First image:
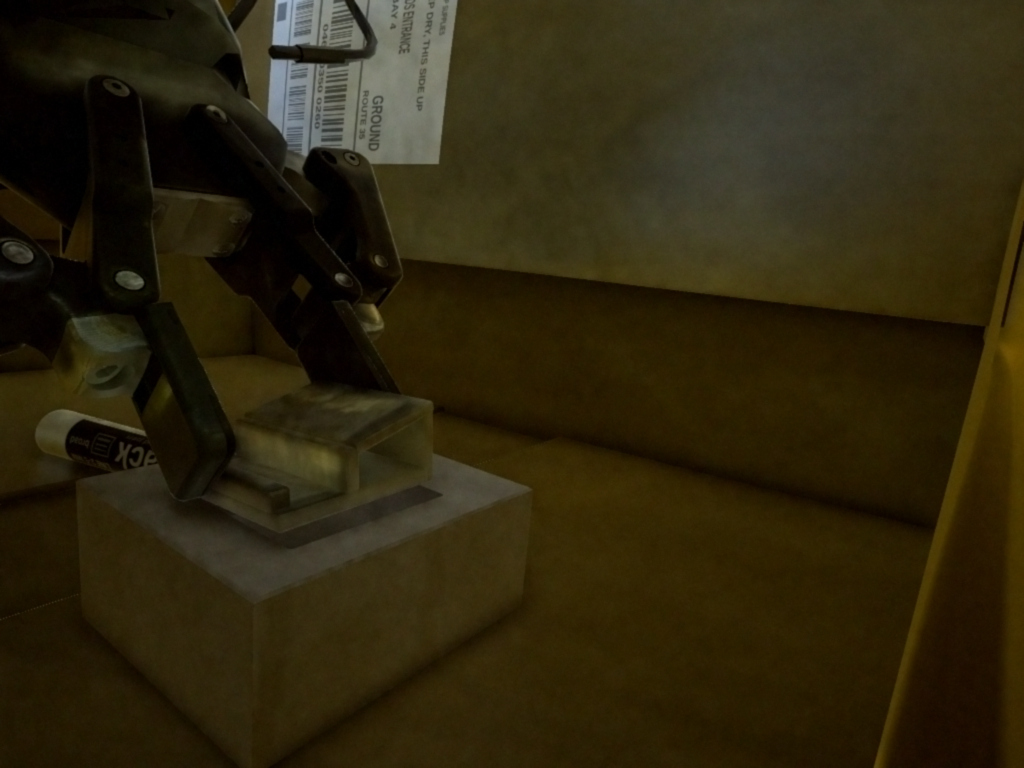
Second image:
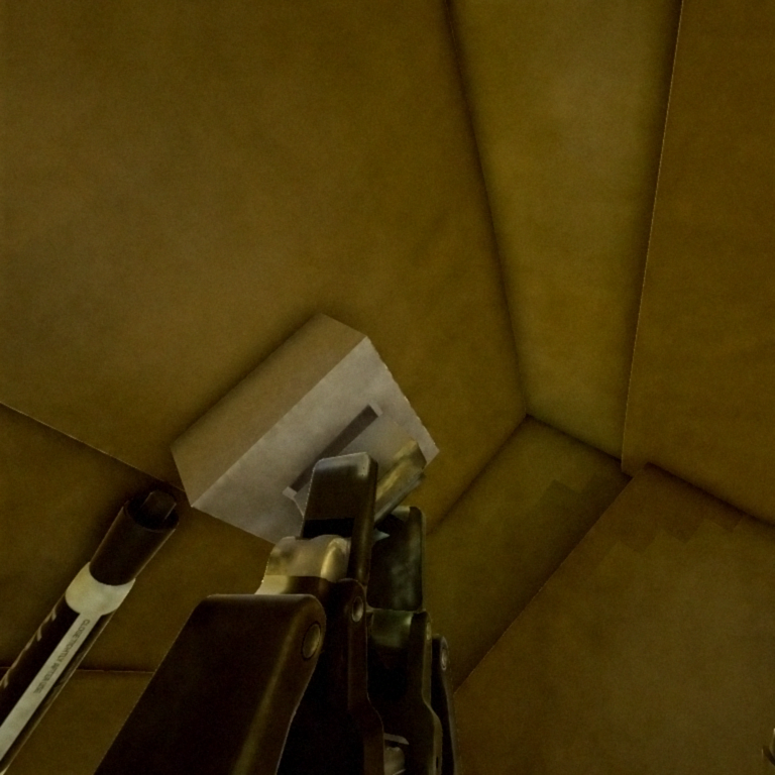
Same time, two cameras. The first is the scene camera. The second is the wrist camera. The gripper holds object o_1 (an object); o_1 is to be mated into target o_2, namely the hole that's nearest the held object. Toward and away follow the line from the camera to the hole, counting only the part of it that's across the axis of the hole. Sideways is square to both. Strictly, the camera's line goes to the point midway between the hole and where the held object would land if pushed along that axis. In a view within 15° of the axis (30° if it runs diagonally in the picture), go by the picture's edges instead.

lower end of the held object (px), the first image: (304, 483)
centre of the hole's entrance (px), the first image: (313, 489)
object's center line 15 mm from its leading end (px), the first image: (302, 420)
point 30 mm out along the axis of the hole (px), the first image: (317, 366)
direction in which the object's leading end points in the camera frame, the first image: [-0.02, 0.98, 0.18]
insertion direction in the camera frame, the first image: [-0.09, 0.97, 0.20]
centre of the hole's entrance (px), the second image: (357, 471)
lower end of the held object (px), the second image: (364, 477)
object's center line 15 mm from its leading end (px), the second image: (386, 503)
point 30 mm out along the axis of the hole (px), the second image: (407, 521)
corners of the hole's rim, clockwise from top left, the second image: (373, 399), (414, 454), (344, 532), (281, 493)
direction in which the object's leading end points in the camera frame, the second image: [-0.57, -0.45, 0.69]
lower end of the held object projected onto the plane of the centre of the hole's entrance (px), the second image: (361, 473)
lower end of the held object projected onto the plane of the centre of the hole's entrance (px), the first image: (304, 492)
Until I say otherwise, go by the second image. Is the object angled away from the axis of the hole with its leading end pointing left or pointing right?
right
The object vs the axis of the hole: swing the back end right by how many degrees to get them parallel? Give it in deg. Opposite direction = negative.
+4
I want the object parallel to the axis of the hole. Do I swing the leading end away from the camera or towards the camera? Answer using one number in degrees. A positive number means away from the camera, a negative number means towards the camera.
+1
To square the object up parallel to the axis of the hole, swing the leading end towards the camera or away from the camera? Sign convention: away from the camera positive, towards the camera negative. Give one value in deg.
+1
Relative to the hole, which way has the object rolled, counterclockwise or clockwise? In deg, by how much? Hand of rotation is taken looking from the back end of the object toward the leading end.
0 degrees
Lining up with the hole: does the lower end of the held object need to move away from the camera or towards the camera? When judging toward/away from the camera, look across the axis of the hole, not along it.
towards
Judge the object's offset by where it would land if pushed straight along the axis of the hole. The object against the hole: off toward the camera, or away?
away
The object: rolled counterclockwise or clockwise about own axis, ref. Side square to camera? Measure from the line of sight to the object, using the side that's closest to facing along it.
counterclockwise
